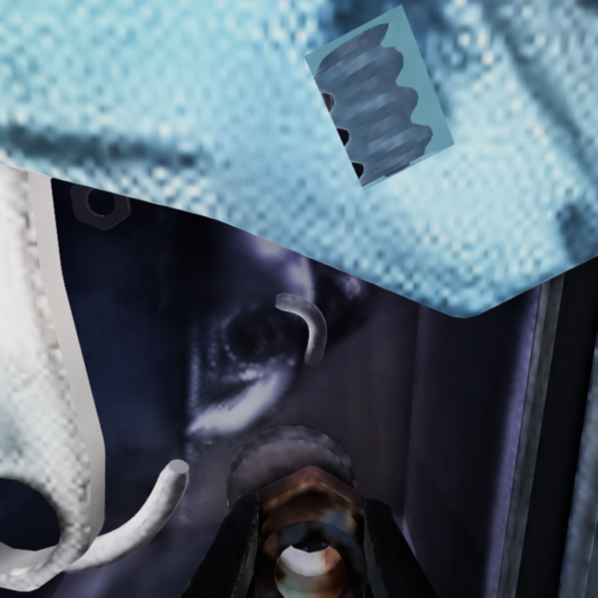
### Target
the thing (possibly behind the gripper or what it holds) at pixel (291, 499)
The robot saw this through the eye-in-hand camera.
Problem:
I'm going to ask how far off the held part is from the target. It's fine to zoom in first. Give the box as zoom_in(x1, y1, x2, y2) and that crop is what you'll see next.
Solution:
zoom_in(190, 318, 470, 598)
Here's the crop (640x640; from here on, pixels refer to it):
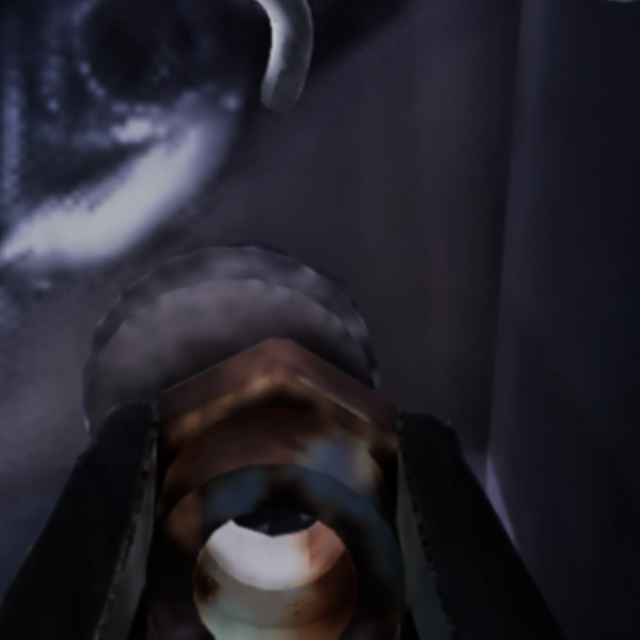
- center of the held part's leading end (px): (274, 464)
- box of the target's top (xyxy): [85, 284, 373, 535]
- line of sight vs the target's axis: 39°
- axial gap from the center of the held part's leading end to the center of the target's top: 2.9 mm
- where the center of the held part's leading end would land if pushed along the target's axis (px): (273, 444)
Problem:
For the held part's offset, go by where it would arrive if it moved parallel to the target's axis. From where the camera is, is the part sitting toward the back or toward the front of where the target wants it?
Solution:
back
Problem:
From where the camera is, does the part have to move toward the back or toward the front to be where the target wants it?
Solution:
front
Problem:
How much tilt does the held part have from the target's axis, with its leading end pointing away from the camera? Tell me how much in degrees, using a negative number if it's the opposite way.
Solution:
7
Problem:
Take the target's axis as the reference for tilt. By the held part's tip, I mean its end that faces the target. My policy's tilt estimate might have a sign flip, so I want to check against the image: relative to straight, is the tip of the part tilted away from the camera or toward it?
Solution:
The tip is tilted away from the camera.
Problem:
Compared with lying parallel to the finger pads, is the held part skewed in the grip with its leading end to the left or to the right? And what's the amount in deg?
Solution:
0°
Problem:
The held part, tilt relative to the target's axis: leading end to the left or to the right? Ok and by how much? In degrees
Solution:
right, 3°
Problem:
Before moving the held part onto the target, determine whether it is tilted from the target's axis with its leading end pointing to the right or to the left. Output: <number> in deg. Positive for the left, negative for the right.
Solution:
-3
